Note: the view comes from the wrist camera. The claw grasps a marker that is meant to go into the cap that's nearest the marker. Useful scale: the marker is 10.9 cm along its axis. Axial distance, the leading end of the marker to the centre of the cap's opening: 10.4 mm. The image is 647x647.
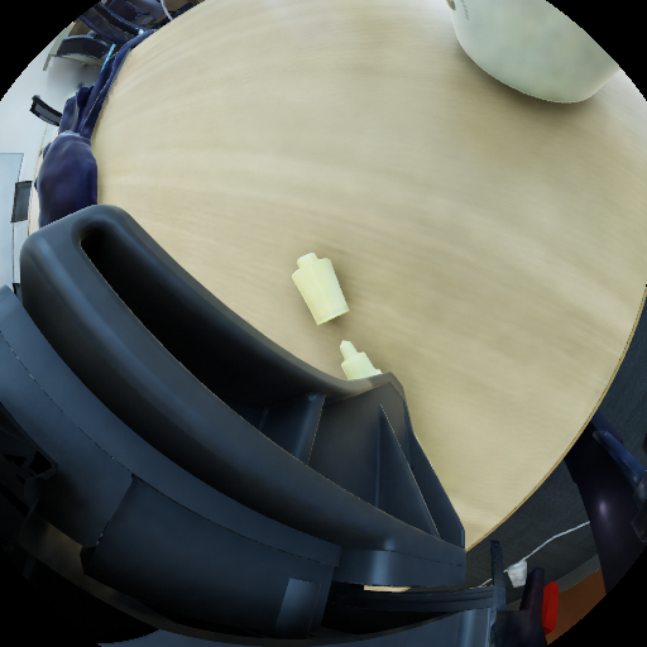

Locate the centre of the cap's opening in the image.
(333, 317)
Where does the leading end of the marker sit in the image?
(342, 340)
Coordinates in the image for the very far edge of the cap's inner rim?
(333, 318)
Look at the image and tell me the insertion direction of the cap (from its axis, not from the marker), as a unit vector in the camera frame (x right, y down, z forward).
[-0.42, -0.91, 0.01]
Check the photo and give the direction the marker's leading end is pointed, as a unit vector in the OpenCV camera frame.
[-0.49, -0.87, 0.03]
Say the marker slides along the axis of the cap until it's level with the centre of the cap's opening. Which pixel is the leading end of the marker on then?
(332, 318)
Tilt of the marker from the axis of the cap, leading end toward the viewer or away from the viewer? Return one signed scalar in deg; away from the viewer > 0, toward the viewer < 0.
+0.9
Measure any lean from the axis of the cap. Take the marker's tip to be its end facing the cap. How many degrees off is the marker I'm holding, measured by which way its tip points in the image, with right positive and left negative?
-4.7°
